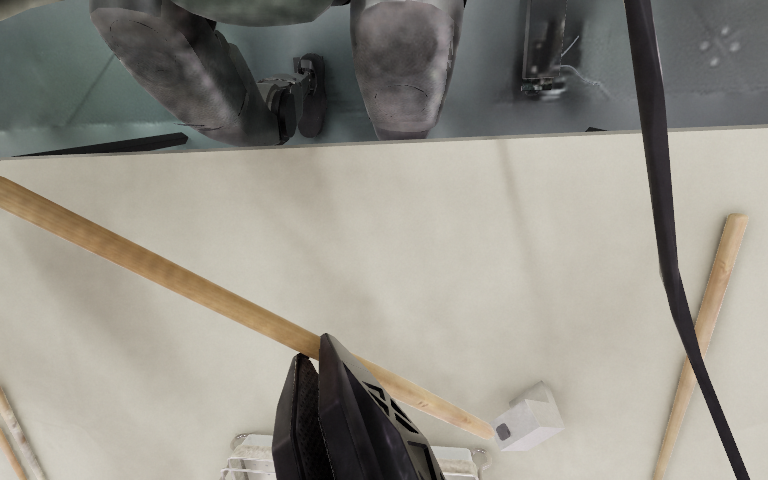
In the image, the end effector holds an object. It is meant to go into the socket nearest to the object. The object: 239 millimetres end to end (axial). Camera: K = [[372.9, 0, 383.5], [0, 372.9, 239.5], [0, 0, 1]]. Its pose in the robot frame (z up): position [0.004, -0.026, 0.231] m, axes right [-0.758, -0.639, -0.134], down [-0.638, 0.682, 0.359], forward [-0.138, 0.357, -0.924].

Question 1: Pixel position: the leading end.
(488, 432)

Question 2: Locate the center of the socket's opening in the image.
(503, 431)

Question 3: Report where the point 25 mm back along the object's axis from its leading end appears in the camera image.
(472, 424)

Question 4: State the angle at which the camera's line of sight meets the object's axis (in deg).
20.7

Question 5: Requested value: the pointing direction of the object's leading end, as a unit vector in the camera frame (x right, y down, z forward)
[0.54, 0.52, 0.67]

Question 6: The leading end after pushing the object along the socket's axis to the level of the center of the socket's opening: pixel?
(504, 432)

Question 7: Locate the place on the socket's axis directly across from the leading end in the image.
(487, 431)

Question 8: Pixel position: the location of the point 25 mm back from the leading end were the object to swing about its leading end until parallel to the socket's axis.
(464, 431)

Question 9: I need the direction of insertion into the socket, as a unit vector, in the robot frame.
[-0.84, 0.00, -0.54]

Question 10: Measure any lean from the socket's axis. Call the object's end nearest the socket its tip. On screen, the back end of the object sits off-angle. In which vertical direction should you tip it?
Down

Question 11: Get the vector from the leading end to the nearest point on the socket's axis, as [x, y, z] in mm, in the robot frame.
[0.4, 0.4, -0.7]

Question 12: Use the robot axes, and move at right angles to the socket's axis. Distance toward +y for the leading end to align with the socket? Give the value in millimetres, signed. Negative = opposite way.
0.4

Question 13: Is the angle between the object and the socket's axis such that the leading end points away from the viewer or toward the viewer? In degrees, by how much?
12.0 degrees away

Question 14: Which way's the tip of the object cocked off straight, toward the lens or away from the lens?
Away
